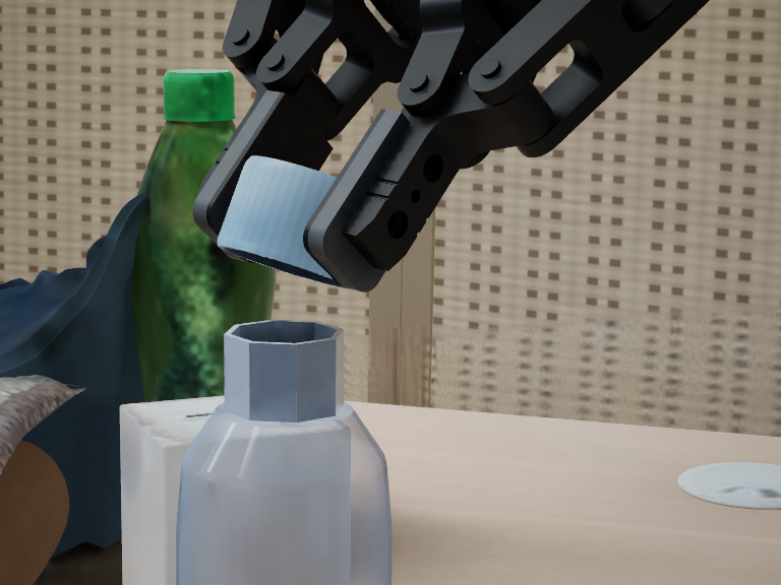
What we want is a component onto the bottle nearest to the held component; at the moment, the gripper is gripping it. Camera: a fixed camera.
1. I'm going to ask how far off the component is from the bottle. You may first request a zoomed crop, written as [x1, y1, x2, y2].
[100, 120, 400, 420]
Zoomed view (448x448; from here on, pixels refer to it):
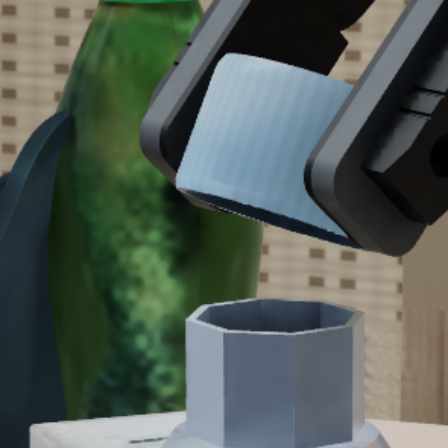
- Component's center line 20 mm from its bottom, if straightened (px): (276, 93)
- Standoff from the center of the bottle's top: 15.4 mm
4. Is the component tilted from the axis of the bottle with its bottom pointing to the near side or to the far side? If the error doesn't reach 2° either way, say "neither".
Near side
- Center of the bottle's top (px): (275, 315)
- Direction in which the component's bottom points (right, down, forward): [-0.30, 0.95, -0.07]
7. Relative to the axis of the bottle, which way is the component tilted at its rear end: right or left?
Right
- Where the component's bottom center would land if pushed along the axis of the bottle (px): (276, 316)
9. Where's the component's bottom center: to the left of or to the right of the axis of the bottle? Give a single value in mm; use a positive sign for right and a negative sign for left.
0.2
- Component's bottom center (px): (276, 220)
